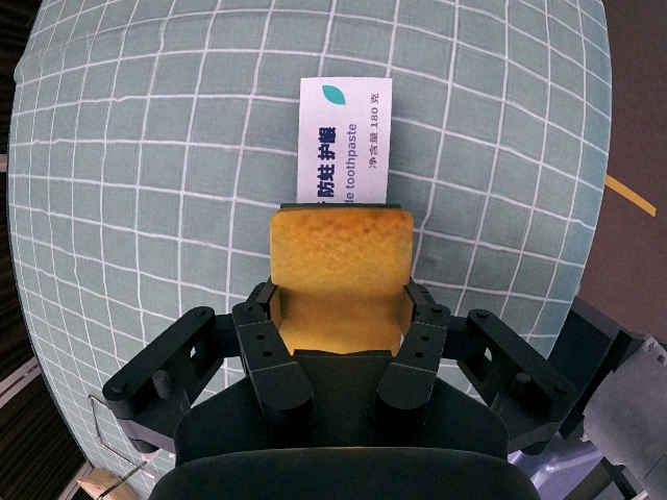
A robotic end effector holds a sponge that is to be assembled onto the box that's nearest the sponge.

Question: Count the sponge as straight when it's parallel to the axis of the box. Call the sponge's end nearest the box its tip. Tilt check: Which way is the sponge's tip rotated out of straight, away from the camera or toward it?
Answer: The tip is rotated 2.6° toward the camera.
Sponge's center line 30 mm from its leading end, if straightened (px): [340, 307]
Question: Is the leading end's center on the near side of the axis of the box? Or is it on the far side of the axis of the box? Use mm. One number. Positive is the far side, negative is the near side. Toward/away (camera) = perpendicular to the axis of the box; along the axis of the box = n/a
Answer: 10
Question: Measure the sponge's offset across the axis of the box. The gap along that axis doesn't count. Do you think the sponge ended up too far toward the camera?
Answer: No
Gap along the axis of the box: 4 mm
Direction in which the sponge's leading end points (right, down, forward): [0.02, -0.30, 0.95]
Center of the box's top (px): [339, 266]
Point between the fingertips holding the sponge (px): [340, 293]
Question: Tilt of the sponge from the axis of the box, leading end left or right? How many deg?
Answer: Left, 0.3°
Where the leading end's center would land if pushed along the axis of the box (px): [340, 282]
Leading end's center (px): [340, 285]
